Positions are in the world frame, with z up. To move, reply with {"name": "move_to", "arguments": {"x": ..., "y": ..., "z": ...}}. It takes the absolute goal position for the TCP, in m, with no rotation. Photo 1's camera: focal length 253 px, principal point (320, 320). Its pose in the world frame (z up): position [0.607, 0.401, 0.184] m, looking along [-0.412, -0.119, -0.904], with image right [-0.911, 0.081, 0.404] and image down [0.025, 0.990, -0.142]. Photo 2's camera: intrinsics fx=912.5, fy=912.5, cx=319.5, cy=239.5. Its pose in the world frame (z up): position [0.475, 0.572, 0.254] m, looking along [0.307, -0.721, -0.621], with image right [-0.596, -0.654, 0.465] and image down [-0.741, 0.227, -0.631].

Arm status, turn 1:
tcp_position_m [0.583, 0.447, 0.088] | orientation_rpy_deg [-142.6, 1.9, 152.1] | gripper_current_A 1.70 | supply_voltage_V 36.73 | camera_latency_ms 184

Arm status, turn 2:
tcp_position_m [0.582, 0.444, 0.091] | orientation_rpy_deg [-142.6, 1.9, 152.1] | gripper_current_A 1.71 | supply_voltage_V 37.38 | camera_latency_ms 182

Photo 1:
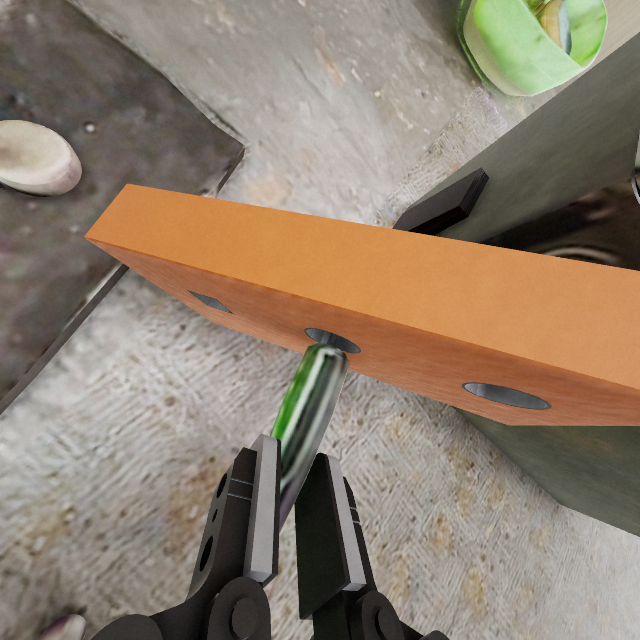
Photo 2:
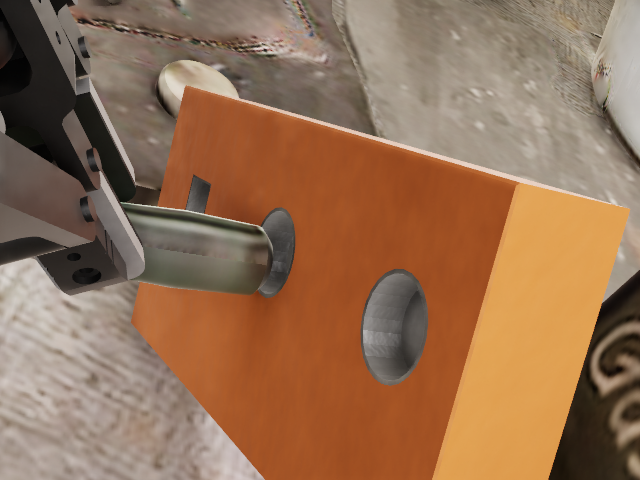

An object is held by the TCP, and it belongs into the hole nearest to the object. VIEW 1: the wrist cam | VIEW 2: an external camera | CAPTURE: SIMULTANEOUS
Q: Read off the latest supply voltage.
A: 37.38 V

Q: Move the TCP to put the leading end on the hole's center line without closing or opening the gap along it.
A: {"name": "move_to", "arguments": {"x": 0.584, "y": 0.443, "z": 0.093}}

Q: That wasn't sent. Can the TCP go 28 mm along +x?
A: {"name": "move_to", "arguments": {"x": 0.610, "y": 0.444, "z": 0.091}}

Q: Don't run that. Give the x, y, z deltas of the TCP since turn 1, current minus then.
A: [-0.001, -0.003, 0.003]
